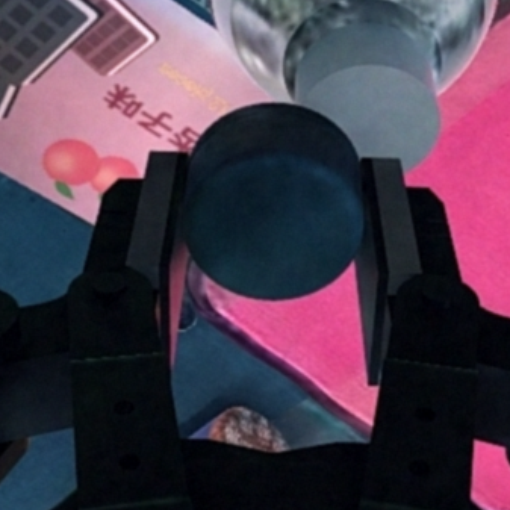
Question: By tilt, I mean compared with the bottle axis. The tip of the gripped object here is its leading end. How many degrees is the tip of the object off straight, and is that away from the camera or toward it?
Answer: 5°, away from the camera
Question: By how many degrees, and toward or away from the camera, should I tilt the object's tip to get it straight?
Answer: 5 degrees, toward the camera.
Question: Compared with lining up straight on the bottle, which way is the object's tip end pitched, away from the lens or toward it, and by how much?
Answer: Away from the lens, 5°
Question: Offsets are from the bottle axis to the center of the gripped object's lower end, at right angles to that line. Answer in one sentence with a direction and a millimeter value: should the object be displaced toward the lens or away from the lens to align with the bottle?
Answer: It should be displaced 4 mm toward the lens.
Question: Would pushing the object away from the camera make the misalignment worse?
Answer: Yes
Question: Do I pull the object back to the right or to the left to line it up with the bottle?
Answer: right
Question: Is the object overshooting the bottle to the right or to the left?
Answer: left
